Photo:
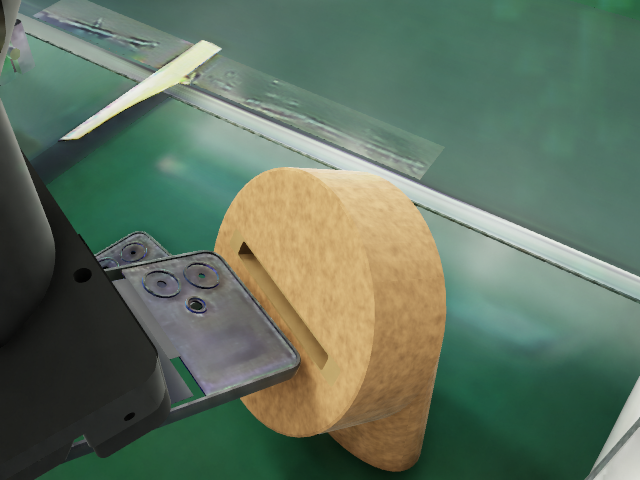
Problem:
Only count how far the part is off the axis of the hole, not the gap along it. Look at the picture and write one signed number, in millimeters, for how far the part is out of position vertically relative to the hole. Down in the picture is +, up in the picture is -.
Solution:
+1.5 mm
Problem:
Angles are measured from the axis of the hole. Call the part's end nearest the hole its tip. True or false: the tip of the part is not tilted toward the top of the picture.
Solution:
False
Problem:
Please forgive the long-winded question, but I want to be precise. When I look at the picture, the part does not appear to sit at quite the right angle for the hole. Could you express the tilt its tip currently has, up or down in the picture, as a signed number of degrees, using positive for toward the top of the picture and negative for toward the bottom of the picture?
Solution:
+8.8°
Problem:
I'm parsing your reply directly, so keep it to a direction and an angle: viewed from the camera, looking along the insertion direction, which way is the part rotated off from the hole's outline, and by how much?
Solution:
clockwise 2.6°
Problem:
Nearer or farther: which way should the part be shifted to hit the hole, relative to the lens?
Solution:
Nearer
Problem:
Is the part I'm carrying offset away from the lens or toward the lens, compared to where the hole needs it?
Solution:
It's offset away from the lens.
